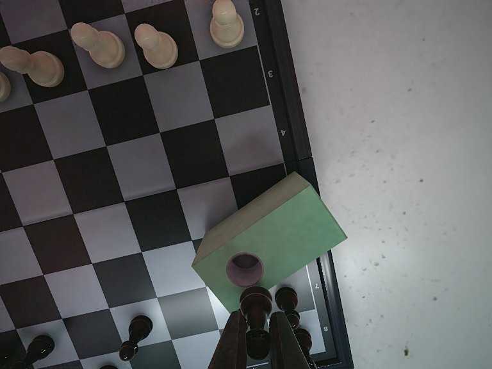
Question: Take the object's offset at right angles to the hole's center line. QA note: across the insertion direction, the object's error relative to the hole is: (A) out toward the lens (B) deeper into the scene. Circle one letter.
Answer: B
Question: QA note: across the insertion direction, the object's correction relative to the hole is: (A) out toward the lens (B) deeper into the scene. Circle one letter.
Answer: A
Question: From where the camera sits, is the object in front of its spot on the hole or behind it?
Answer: behind
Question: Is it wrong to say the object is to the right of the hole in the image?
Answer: No
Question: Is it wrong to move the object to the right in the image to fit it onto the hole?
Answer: Yes
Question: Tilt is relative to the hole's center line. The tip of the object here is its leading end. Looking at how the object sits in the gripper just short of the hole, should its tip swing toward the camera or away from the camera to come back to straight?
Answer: Its tip should swing 12° away from the camera.
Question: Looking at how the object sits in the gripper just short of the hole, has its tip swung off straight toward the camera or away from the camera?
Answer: Its tip has swung 12° toward the camera.
